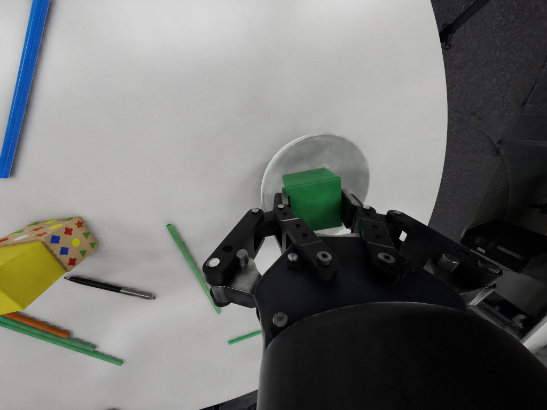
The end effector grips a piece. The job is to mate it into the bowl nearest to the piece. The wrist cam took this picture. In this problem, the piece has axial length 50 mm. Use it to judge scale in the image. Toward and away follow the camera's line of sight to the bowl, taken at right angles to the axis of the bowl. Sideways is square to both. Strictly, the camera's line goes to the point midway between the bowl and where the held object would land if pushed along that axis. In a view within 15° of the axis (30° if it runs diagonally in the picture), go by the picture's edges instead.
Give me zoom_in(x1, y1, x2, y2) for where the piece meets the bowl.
zoom_in(190, 40, 430, 280)
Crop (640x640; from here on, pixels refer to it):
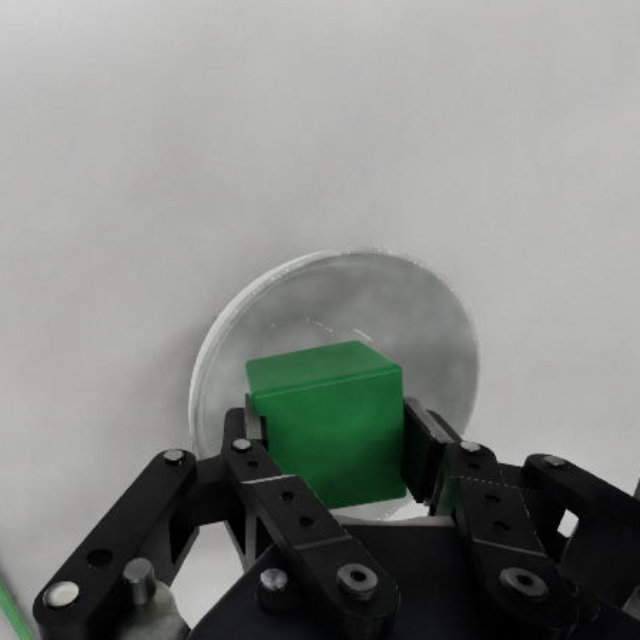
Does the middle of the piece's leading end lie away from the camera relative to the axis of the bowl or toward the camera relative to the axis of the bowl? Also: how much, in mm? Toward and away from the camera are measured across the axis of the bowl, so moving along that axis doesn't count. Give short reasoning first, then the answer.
Leading end at (308, 403), bowl at (342, 416)
Gap along the axis ≈ 12.0 mm
Pushed straight in, it lands at (297, 394)
Its miss has a component of 47.8 px toward the camera
Scale that way ≈ 1.75 px/mm
Offset = 47.8 / 1.75 = 27.3 mm
Answer: 27.3 mm toward
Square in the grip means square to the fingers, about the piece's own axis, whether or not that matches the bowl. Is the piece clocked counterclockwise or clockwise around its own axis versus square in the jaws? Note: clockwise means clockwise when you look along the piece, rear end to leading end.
counterclockwise
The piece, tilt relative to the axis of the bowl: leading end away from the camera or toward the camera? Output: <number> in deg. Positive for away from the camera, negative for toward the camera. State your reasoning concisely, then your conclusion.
Leading end at (308, 403)
50 mm back along its center line: (333, 448)
If it were straight, that would be at (366, 453)
The difference has a component of 24.8 px toward the camera
At about 2.31 px/mm, that's 24.8 / 2.31 = 10.7 mm
Its rear end leans asin(10.7 / 50) = 12° that way, so its leading end points away from the camera
Answer: 12
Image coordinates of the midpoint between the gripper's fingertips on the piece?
(321, 416)
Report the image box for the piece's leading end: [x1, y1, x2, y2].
[244, 338, 366, 461]
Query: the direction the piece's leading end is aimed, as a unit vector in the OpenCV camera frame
[0.01, -0.38, 0.92]
